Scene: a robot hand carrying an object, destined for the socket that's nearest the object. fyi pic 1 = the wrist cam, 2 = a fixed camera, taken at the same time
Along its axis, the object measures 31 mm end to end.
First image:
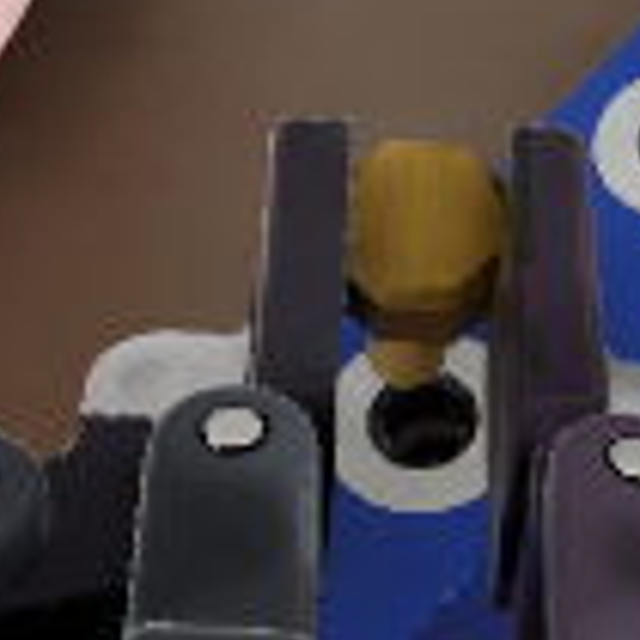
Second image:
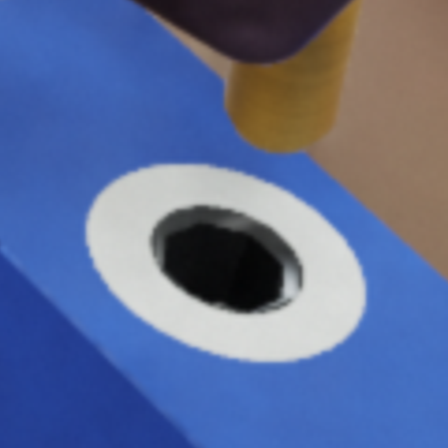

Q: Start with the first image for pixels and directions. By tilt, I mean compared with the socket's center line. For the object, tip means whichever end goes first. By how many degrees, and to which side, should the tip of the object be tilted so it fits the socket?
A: 8° to the right
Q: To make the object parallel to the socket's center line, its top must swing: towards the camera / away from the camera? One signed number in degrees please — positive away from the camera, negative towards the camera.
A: 10
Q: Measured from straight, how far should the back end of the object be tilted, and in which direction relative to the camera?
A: 10°, away from the camera
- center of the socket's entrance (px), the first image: (422, 419)
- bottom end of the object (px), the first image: (404, 357)
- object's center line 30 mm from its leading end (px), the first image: (422, 220)
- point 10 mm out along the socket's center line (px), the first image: (411, 368)
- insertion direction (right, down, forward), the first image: [0.18, 0.59, 0.79]
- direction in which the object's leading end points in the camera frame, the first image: [0.02, 0.47, 0.88]
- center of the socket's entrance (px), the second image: (228, 258)
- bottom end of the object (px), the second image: (277, 123)
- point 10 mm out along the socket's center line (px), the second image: (268, 153)
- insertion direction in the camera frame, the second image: [-0.26, 0.71, 0.65]
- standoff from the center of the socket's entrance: 12.4 mm
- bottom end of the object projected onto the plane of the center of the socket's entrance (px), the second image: (226, 255)
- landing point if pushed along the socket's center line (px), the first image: (419, 420)
